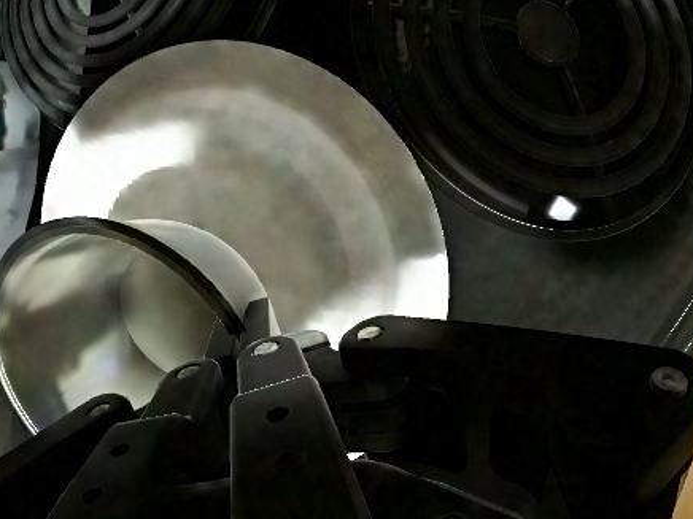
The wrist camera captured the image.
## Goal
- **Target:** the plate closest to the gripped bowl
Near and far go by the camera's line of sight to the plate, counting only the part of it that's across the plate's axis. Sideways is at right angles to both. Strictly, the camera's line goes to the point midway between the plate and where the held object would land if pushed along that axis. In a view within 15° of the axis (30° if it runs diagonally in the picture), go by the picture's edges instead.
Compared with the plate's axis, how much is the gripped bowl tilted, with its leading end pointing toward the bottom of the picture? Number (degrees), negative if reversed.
-6
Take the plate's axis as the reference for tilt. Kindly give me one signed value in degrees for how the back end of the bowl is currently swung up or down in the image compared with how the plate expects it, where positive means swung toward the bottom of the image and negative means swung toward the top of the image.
+6°
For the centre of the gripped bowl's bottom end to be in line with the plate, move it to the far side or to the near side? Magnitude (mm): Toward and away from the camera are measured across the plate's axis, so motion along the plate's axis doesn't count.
far side, 17.4 mm
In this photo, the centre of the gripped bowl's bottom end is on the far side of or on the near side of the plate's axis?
near side
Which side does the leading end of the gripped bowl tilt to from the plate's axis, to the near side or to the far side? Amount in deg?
far side, 5 deg
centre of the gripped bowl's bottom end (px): (187, 313)
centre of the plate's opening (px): (191, 284)
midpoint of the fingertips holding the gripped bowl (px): (253, 334)
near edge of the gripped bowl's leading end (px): (254, 276)
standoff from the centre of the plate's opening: 36.0 mm
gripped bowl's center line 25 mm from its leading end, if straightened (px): (150, 337)
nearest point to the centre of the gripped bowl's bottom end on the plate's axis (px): (147, 308)
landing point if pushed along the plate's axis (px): (228, 288)
